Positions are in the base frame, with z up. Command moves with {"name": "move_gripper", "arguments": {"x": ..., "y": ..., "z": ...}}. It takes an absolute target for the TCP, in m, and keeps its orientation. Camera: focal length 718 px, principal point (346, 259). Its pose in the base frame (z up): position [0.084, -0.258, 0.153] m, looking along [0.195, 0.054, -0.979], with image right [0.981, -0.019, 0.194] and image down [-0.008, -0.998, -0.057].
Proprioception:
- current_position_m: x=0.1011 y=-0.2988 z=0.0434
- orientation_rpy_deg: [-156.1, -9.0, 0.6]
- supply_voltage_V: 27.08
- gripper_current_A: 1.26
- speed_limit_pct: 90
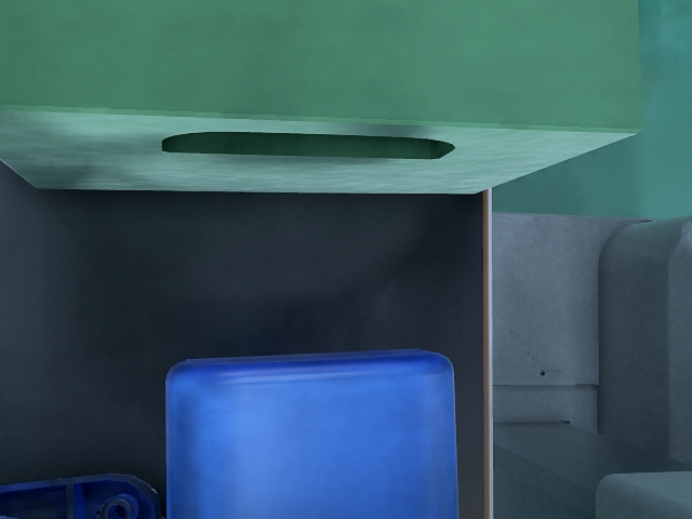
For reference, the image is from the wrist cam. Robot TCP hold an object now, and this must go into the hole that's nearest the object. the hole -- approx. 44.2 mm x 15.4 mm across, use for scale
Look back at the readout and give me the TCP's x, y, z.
x=0.1011 y=-0.2988 z=0.0434
